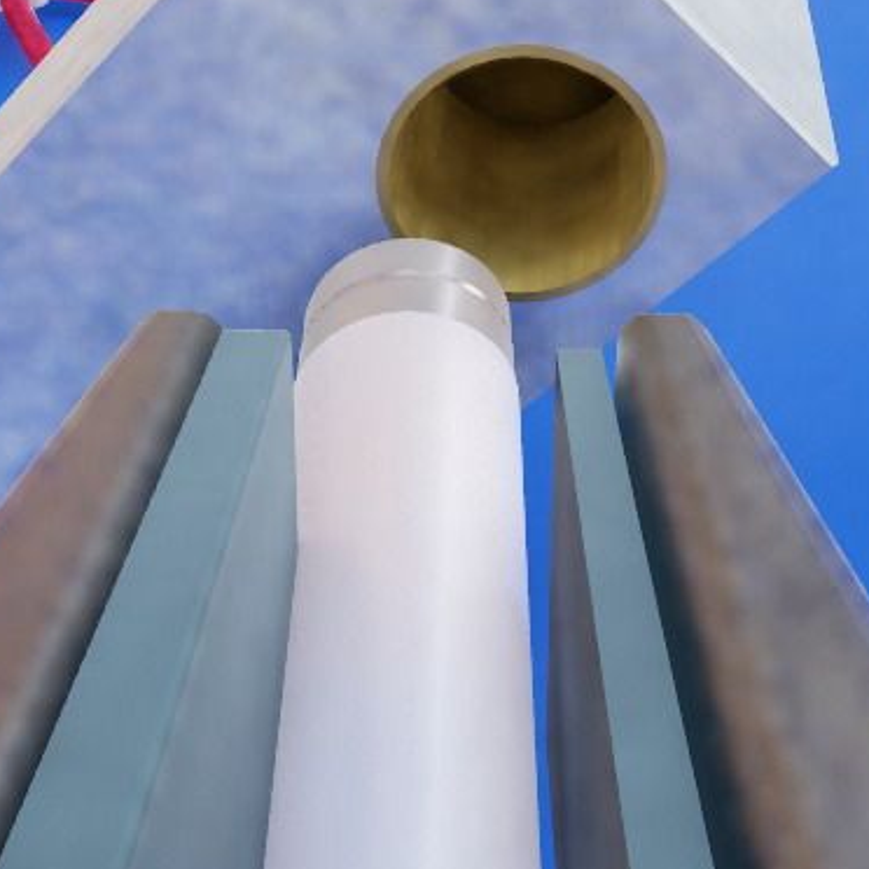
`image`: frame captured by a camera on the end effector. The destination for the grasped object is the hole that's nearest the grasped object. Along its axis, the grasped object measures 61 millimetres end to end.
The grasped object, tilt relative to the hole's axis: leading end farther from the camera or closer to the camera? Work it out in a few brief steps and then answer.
If it were straight, the grasped object would be seen about 33° from end-on
It's seen about 36° from end-on
Its tail end leans 36 - 33 = 3° farther from the camera, so its leading end points closer to the camera
=> Closer
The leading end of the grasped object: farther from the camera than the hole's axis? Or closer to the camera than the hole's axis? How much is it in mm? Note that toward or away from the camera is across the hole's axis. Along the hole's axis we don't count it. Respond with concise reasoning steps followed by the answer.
Leading end at (408, 310), hole at (519, 179)
Gap along the axis ≈ 9.8 mm
Pushed straight in, it lands at (424, 227)
Its miss has a component of 61.1 px farther from the camera
Scale that way ≈ 14.12 px/mm
Offset = 61.1 / 14.12 = 4.3 mm
=> 4.3 mm farther
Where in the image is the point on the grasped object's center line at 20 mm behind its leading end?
(391, 543)
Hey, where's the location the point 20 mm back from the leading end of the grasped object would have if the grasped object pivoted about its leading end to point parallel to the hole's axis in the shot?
(366, 525)
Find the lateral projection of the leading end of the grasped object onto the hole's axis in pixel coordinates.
(510, 261)
